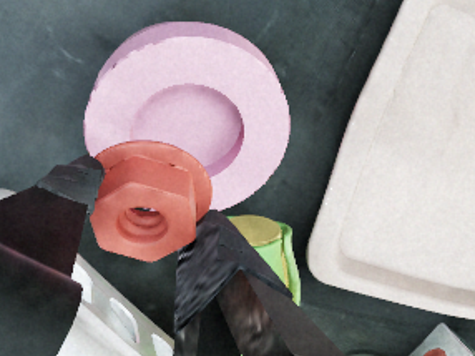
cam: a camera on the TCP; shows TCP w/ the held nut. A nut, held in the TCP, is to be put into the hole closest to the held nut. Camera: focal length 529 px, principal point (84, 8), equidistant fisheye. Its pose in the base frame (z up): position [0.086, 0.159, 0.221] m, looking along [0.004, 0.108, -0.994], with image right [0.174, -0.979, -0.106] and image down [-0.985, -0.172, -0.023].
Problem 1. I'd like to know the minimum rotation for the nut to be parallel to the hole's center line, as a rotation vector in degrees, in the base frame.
[0, 5, 0]
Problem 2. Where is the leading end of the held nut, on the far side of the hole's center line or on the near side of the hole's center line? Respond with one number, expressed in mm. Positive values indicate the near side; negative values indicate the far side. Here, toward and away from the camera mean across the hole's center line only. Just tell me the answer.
+1
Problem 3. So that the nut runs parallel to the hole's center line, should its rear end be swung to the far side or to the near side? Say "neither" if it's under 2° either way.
near side
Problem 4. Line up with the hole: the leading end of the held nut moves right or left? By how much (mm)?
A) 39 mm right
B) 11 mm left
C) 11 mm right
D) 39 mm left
C
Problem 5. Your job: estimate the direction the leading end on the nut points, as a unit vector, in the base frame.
[0.39, 0.00, -0.92]
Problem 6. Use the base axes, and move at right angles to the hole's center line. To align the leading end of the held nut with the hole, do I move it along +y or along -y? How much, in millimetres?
11 mm -y
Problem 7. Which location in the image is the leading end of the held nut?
(145, 192)
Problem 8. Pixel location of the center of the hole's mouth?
(187, 135)
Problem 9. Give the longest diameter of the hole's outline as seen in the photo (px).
114
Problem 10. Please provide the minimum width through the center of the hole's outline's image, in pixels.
98
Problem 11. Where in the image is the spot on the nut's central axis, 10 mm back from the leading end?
(142, 218)
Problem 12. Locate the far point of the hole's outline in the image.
(185, 182)
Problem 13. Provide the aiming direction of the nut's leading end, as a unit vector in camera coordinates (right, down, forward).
[0.16, -0.37, 0.92]
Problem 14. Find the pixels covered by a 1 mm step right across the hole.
3.2
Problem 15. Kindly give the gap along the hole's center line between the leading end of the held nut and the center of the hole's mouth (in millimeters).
30
